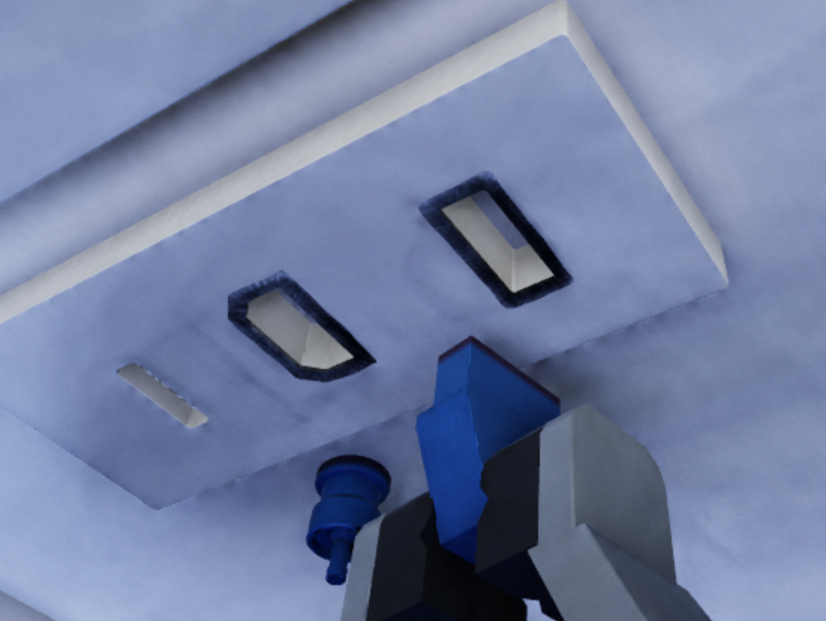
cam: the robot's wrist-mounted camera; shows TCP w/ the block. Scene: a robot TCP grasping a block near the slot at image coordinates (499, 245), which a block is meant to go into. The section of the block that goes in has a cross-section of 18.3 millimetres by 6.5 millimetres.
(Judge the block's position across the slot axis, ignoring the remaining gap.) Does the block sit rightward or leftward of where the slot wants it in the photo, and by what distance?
Rightward, 1.2 mm

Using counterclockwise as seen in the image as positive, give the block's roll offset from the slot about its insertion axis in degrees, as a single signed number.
11

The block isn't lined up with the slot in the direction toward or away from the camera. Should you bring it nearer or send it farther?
Nearer

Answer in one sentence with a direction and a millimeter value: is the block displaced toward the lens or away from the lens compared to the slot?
It is displaced 14.5 mm away from the lens.

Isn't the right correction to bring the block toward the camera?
Yes
